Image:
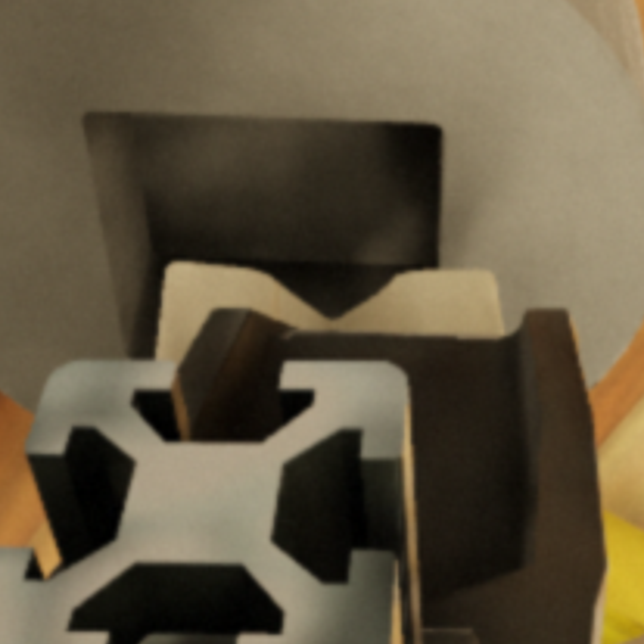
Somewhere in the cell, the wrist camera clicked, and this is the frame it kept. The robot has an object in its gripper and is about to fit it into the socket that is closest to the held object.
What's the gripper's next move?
Swing the object's rear end 5 deg to the left and 4 deg further from the camera, pivoting on its leading end. Roll it 3 deg anticlockwise, as seen from its rear end. Move the object 6 mm to the left and 3 mm nearer to the camera. Then guide it straight in.
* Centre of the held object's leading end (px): (327, 382)
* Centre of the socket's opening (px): (273, 253)
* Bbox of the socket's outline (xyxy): [80, 110, 449, 373]
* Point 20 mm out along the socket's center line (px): (247, 433)
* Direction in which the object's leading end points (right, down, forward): [-0.06, -0.67, 0.74]
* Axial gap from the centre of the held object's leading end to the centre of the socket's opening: 12 mm
